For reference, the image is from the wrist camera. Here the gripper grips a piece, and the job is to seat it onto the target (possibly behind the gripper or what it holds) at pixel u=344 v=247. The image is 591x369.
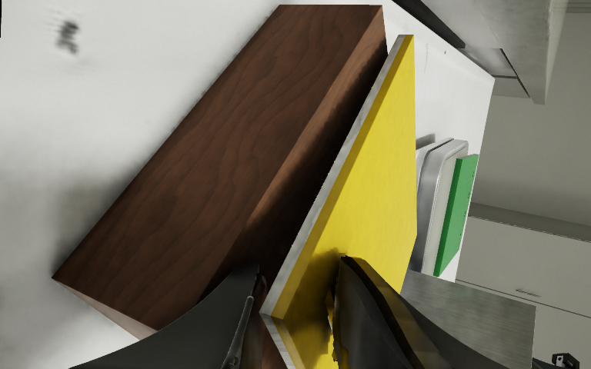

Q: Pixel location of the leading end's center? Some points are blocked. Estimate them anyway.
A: (365, 254)
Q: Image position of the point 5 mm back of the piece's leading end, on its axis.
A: (378, 256)
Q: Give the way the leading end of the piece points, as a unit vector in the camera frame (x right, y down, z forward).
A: [-0.90, -0.15, 0.41]
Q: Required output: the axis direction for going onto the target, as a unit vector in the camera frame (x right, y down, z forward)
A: [-0.86, -0.19, 0.47]
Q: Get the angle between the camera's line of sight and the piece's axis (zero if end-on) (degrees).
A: 76.3 degrees
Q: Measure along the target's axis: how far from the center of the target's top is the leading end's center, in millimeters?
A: 8.9 mm
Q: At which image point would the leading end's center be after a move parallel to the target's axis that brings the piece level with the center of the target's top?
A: (345, 248)
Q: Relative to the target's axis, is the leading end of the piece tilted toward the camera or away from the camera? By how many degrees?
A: Toward, 3.0 degrees
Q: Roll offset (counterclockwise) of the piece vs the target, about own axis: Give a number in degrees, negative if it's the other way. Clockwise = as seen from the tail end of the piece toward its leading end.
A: -5.9
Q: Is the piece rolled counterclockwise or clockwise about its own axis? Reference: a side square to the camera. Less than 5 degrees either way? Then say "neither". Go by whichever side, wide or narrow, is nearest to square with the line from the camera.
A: Clockwise
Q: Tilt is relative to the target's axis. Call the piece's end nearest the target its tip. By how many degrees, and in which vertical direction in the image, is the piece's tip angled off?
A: 3.4° down
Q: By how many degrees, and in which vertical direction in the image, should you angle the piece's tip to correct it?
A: 3.4° up
